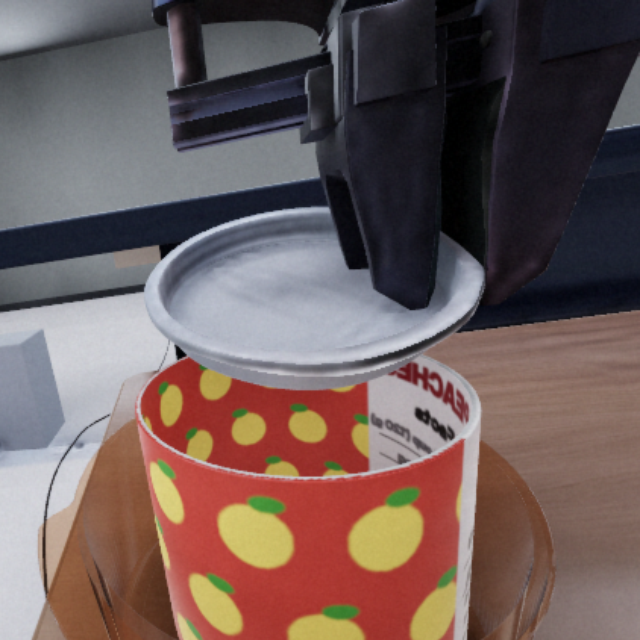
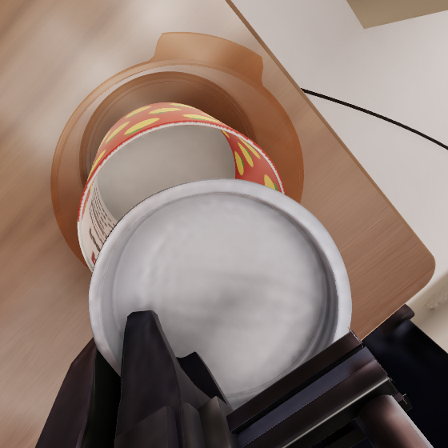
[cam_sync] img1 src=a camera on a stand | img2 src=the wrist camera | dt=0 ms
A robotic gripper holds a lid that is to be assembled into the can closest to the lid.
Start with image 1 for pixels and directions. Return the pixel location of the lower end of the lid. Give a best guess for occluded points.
(291, 299)

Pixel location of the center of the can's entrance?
(284, 382)

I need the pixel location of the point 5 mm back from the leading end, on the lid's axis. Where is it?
(291, 280)

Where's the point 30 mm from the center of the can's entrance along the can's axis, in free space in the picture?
(272, 233)

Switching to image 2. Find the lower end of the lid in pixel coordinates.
(217, 296)

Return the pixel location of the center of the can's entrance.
(188, 228)

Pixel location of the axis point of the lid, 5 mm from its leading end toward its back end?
(217, 303)

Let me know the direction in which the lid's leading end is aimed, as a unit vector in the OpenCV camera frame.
[0.01, -0.14, 0.99]

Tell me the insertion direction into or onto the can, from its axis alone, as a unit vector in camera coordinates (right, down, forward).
[-0.19, -0.39, 0.90]

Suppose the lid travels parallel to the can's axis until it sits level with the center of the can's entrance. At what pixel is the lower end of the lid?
(207, 270)

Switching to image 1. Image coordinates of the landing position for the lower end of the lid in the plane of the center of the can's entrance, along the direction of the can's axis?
(295, 354)

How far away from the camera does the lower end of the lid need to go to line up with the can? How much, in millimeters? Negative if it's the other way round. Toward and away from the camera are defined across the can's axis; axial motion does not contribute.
-16

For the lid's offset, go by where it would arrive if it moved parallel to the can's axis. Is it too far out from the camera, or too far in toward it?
Too far out from the camera, 16 mm.

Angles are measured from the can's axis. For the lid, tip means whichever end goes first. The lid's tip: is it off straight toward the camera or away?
Away, by 19°.

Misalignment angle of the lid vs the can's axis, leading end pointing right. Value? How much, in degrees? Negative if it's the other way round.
-2

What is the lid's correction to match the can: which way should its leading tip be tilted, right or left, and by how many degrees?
Right, 2 degrees

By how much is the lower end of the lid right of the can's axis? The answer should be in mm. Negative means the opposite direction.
3

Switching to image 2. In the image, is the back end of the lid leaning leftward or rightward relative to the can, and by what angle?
Leftward, 6°

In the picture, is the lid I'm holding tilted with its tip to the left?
No

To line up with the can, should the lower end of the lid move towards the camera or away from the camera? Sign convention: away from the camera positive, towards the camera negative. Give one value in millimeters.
-16
